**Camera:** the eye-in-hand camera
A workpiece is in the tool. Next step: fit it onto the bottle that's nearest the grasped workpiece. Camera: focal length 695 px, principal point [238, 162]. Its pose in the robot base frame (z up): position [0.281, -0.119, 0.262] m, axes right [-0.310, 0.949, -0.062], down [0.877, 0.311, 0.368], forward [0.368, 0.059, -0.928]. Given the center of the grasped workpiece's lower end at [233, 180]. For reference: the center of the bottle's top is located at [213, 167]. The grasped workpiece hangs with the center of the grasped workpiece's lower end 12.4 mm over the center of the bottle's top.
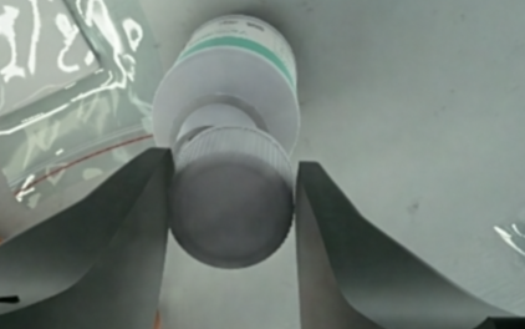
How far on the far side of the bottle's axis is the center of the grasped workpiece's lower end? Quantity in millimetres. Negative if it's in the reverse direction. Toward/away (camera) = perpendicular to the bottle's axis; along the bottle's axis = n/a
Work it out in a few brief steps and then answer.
Leading end at [233, 180], bottle at [213, 167]
Gap along the axis ≈ 12.4 mm
Pushed straight on, it lands at [237, 161]
Its miss has a component of 11.7 px to the near side
Scale that way ≈ 3.64 px/mm
Offset = 11.7 / 3.64 = 3.2 mm
So: -3.2
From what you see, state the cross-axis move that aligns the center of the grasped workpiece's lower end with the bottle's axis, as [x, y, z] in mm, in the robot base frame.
[3.8, -5.2, 0.0]
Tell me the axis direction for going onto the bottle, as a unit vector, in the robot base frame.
[0.00, 0.00, -1.00]
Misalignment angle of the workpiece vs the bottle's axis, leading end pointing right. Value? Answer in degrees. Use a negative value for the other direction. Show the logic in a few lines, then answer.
Leading end at [233, 180]
20 mm back along its center line: [229, 213]
If it were straight, that would be at [227, 217]
The difference has a component of 0.8 px right
At about 4.76 px/mm, that's 0.8 / 4.76 = 0.2 mm
Its tail end leans asin(0.2 / 20) = 1° that way, so its leading end points left
So: -1
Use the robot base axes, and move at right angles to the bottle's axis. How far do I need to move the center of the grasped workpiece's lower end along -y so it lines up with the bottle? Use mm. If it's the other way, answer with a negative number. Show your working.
Move right ≈ -5.6 mm, along [-0.11, 0.99, 0.00]
Move to the far side ≈ 3.2 mm, along [0.99, 0.11, 0.00]
y: -5.6 × 0.99 + 3.2 × 0.11 = -5.2 mm
So: 5.2
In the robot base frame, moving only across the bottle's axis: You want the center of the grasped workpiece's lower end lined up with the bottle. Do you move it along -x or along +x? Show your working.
Move right ≈ -5.6 mm, along [-0.11, 0.99, 0.00]
Move to the far side ≈ 3.2 mm, along [0.99, 0.11, 0.00]
x: -5.6 × -0.11 + 3.2 × 0.99 = 3.8 mm
So: +x
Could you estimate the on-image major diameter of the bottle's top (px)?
89
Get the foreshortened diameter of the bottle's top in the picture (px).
82
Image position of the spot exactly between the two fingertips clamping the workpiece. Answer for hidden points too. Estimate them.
[231, 144]
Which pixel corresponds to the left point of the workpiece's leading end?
[175, 168]
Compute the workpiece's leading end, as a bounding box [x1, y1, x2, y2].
[174, 123, 293, 234]
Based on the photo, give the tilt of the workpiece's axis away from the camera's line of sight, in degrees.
20
